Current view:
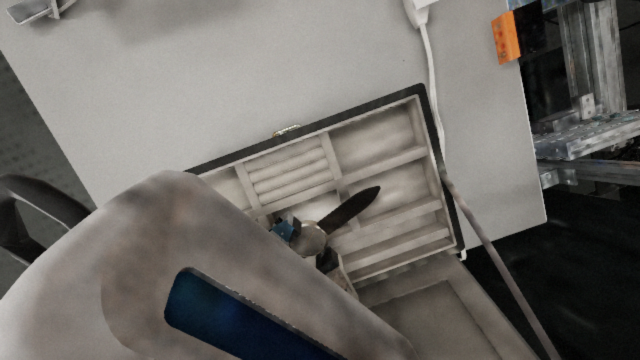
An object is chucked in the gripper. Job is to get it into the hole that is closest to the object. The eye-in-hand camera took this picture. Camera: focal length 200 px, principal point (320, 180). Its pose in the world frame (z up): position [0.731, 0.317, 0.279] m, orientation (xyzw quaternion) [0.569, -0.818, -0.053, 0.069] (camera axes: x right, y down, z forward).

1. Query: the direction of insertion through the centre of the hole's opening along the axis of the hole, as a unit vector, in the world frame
[0.00, 0.00, -1.00]

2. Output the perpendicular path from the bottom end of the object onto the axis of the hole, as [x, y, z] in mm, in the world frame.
[4.9, -4.2, 0.0]

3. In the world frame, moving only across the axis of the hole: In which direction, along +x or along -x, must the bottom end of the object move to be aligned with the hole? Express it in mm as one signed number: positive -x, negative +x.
-4.9

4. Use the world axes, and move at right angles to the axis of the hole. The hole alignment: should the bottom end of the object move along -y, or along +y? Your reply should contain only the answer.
-y

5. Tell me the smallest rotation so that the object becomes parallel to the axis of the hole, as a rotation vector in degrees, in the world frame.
[5, 14, 0]

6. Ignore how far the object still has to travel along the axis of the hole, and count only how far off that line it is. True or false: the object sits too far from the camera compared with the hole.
True

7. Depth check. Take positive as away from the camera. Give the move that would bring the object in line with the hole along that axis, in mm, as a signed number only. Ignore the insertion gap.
-6.1

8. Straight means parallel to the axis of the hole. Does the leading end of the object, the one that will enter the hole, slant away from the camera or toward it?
toward

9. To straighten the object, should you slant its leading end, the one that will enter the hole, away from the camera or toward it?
away

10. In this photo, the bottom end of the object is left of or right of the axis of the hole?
Left

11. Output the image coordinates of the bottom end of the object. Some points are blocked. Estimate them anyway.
(307, 235)

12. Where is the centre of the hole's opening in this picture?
(310, 223)

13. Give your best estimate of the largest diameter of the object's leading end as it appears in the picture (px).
39

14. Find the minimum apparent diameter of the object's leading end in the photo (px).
31

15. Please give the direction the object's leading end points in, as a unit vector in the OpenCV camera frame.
[-0.05, -0.41, 0.91]

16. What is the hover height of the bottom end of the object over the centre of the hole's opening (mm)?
11.1

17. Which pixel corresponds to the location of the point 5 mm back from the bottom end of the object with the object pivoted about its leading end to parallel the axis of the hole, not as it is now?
(307, 237)
